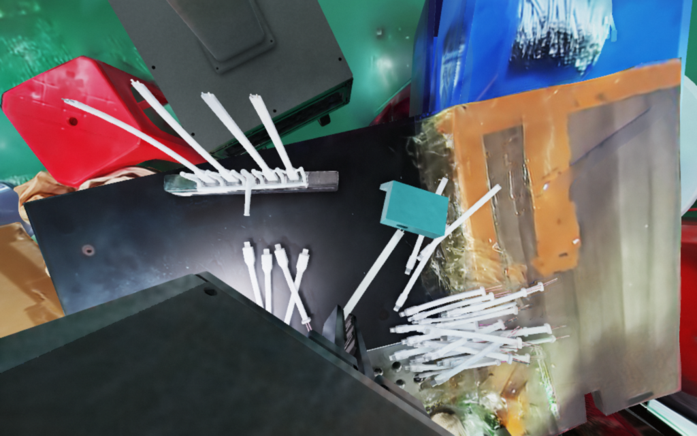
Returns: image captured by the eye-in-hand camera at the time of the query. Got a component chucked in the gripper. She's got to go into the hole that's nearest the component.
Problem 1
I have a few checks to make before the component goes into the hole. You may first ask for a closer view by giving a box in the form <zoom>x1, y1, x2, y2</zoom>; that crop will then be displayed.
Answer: <zoom>350, 180, 450, 280</zoom>
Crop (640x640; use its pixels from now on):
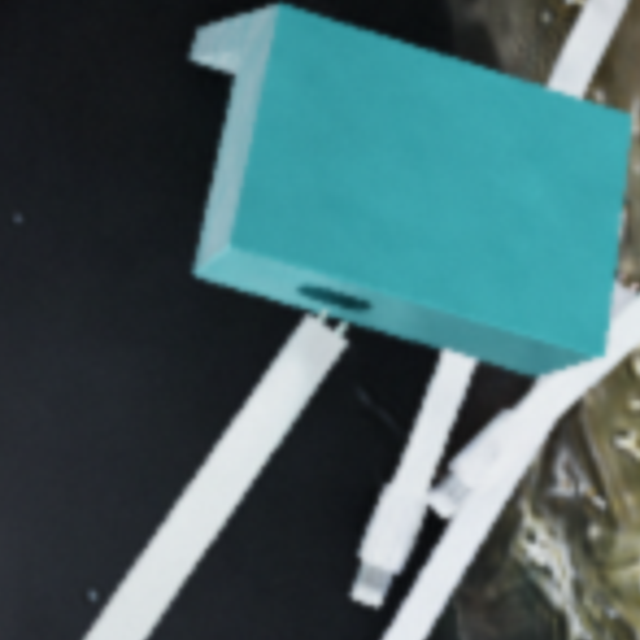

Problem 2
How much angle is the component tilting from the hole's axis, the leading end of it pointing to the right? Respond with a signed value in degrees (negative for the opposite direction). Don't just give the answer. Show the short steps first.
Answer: Leading end at (335, 316)
30 mm back along its center line: (216, 498)
If it were straight, that would be at (297, 530)
The difference has a component of 86.0 px to the left
At about 7.66 px/mm, that's 86.0 / 7.66 = 11.2 mm
Its rear end leans asin(11.2 / 30) = 22° that way, so its leading end points to the right
Final answer: +22

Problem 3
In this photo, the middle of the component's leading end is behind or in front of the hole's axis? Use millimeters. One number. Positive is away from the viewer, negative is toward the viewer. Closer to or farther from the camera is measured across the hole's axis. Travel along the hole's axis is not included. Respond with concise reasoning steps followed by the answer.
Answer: Leading end at (335, 316), hole at (334, 298)
Gap along the axis ≈ 4.0 mm
Pushed straight in, it lands at (340, 289)
Its miss has a component of 10.4 px toward the viewer
Scale that way ≈ 2.26 px/mm
Offset = 10.4 / 2.26 = 4.6 mm
Final answer: -4.6

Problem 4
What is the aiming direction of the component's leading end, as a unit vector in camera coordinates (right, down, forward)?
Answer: [0.56, -0.83, 0.08]

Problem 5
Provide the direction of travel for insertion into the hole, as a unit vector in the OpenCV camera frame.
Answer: [0.24, -0.92, 0.30]

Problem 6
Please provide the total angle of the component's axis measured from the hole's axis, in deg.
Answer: 23 deg
